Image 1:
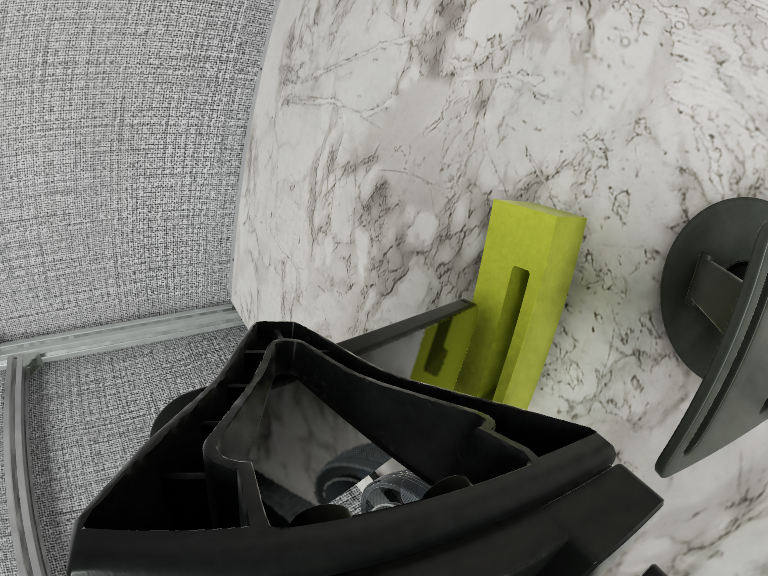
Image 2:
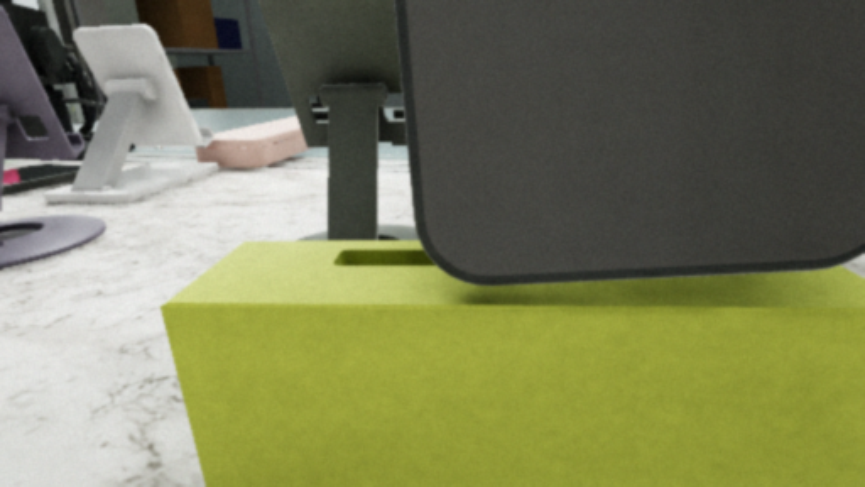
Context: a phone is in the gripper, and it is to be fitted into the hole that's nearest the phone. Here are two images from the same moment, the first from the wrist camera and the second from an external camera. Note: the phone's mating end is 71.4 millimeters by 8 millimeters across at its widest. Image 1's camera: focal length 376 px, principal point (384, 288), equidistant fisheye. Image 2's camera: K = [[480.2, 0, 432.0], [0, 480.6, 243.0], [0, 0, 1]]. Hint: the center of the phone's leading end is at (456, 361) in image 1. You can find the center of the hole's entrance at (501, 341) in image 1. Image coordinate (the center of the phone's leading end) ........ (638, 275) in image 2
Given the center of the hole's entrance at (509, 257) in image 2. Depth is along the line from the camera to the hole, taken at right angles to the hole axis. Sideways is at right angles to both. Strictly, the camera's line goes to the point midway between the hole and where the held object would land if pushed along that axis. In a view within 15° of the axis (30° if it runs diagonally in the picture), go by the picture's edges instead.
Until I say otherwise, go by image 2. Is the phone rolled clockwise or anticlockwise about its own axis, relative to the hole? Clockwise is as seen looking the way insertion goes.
Clockwise

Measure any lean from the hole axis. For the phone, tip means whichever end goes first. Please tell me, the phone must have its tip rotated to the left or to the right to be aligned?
To the left.

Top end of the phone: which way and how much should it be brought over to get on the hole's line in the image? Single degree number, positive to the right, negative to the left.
6°

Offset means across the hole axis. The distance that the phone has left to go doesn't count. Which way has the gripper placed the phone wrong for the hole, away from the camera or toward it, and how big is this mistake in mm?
Toward the camera, 14.7 mm.

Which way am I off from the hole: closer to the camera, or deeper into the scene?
Closer to the camera.

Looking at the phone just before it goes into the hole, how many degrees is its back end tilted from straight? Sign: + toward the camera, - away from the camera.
-9°
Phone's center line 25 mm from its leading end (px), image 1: (431, 377)
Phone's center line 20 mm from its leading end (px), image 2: (636, 150)
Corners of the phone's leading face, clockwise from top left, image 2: (460, 278), (821, 260), (856, 272), (456, 290)
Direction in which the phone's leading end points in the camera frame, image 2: [0.08, 0.98, 0.17]
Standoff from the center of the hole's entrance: 4.5 mm
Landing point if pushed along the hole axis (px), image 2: (635, 300)
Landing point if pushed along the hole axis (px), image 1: (462, 358)
